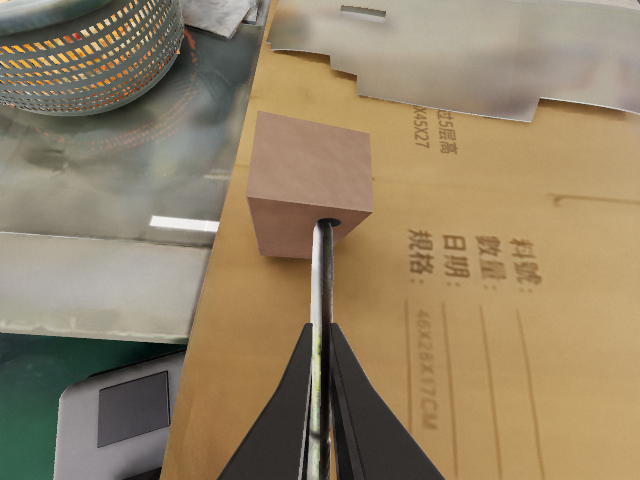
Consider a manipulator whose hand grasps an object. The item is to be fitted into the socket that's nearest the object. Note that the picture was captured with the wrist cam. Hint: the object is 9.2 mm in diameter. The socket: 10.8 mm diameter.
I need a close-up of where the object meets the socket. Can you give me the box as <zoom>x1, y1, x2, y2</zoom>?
<zoom>270, 200, 370, 300</zoom>
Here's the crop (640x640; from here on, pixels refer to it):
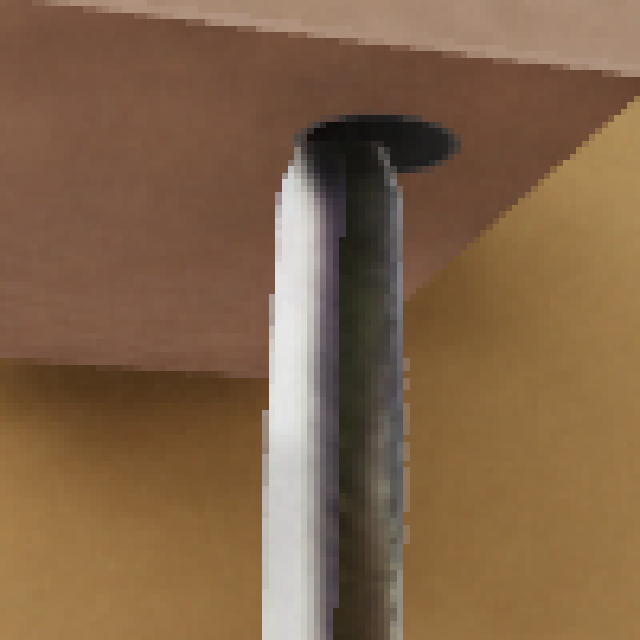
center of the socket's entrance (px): (377, 145)
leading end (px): (341, 139)
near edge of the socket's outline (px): (378, 116)
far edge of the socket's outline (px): (375, 172)
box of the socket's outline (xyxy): [301, 116, 452, 172]
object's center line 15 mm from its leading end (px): (337, 358)
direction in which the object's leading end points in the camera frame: [0.02, -0.99, 0.10]
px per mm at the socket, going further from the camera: 5.1
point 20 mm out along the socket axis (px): (373, 421)
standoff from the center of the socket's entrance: 1.3 mm
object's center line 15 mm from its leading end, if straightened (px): (336, 353)
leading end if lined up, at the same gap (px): (376, 163)

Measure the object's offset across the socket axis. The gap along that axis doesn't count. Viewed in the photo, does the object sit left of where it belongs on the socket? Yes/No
Yes

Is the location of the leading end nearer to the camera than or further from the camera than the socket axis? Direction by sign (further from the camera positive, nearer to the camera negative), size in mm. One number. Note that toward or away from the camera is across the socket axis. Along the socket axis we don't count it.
-4.4

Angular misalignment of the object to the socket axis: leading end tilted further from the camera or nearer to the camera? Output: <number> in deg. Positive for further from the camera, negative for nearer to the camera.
-11
